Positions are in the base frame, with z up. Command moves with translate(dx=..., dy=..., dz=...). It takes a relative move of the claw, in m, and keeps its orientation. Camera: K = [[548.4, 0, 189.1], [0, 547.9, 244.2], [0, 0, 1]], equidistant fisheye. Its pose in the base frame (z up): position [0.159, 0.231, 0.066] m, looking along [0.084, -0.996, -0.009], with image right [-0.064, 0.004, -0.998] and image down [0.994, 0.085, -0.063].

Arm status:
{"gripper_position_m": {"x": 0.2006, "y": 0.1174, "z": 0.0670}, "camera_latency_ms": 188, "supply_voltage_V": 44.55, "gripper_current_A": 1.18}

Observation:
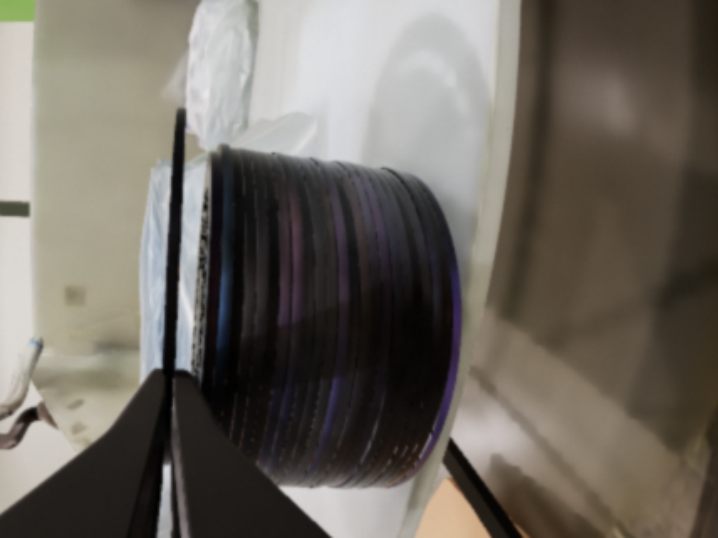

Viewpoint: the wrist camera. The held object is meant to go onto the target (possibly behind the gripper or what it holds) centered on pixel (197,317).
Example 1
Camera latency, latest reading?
188 ms
